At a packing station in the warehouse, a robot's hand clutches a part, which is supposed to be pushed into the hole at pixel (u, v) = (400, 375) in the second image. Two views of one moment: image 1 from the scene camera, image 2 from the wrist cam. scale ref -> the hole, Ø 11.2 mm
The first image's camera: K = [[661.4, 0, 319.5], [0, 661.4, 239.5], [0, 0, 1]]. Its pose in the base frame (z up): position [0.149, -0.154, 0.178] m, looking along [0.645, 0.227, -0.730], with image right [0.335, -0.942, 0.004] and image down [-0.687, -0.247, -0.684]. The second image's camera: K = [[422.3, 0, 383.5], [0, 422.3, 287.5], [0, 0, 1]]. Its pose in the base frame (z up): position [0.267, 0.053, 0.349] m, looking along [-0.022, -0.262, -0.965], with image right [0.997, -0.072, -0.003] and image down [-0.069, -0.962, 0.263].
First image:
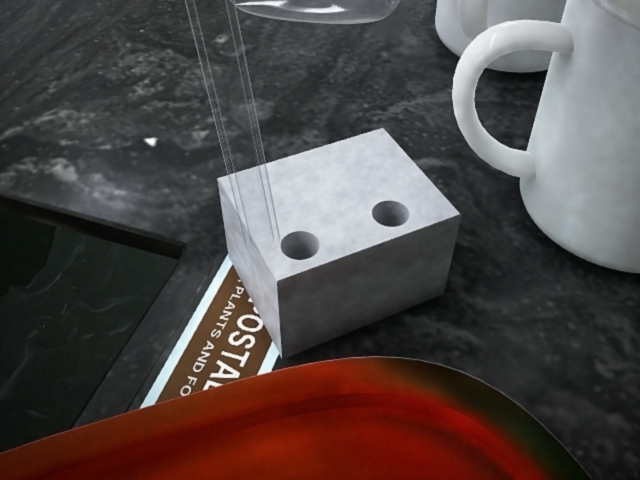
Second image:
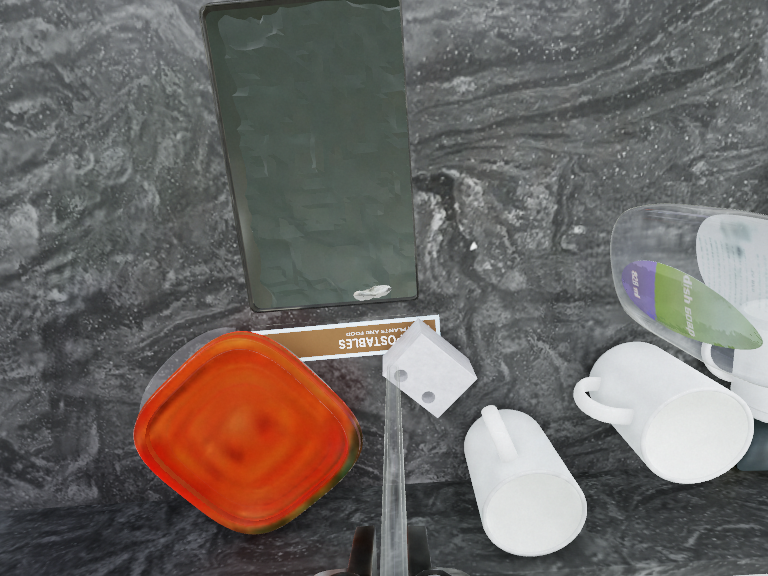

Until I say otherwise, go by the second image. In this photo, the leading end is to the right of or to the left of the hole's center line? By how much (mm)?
6 mm left
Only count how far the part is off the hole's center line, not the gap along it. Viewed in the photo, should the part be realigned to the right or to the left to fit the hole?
Right
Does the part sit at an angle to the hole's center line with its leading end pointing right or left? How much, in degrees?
1 degree right
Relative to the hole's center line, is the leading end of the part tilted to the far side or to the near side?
Far side
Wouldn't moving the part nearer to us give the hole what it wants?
No
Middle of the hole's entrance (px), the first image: (300, 245)
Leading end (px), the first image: (262, 241)
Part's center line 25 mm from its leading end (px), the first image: (247, 172)
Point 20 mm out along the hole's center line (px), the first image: (298, 193)
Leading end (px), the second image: (393, 368)
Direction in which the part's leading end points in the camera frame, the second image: [0.02, -0.17, 0.99]
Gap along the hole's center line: 4 mm
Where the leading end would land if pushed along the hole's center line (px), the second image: (392, 366)
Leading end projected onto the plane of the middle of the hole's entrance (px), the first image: (263, 251)
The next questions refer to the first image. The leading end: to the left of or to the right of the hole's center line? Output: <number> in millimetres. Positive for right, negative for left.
-10
